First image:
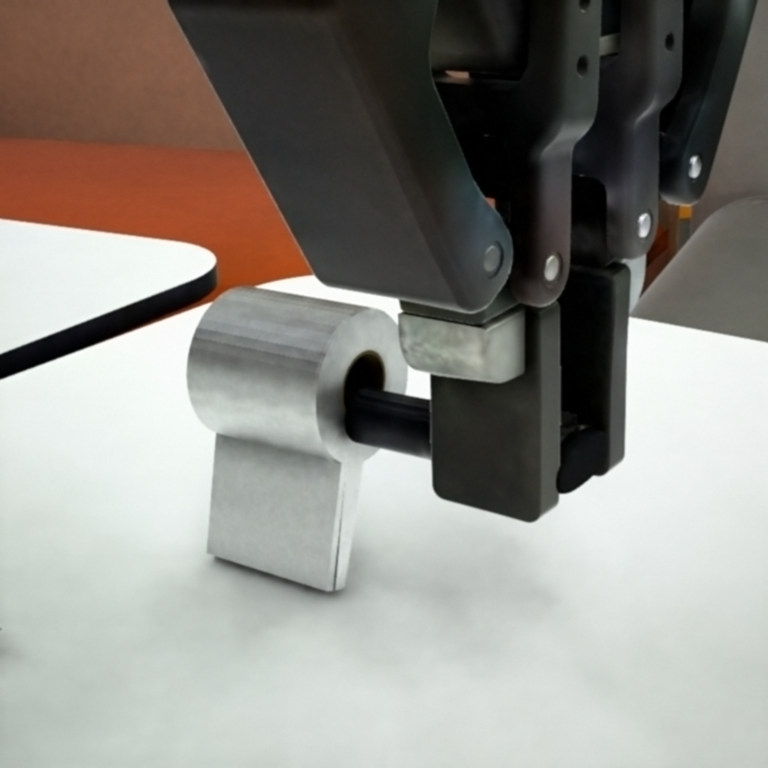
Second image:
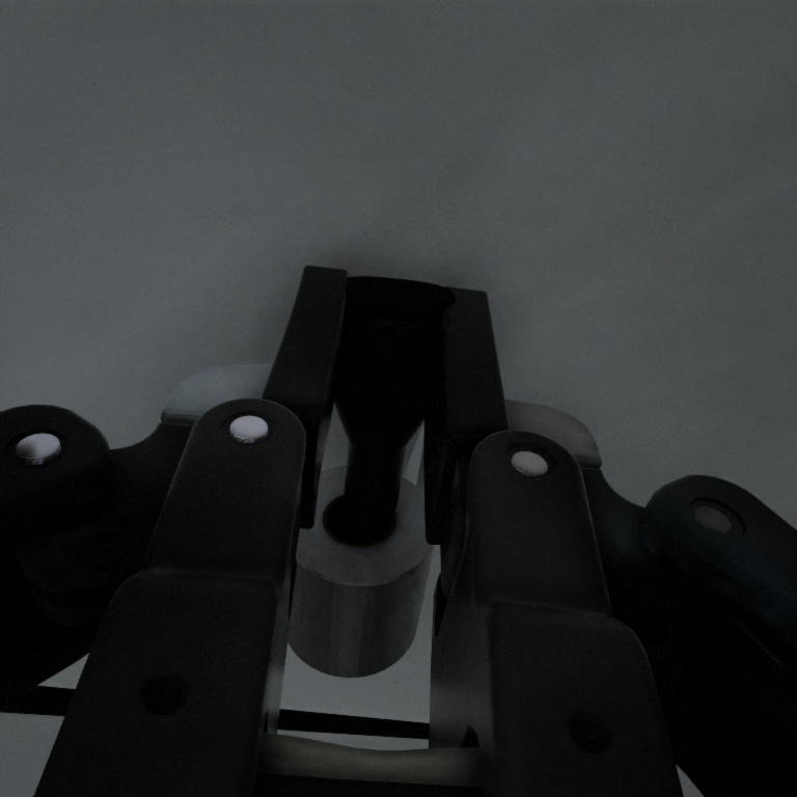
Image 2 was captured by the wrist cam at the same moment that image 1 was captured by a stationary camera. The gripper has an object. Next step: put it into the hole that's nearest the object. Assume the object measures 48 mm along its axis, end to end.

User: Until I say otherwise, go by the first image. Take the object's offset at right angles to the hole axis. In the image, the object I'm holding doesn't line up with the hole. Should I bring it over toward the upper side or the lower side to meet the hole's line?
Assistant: upper
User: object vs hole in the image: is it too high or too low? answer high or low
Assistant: low
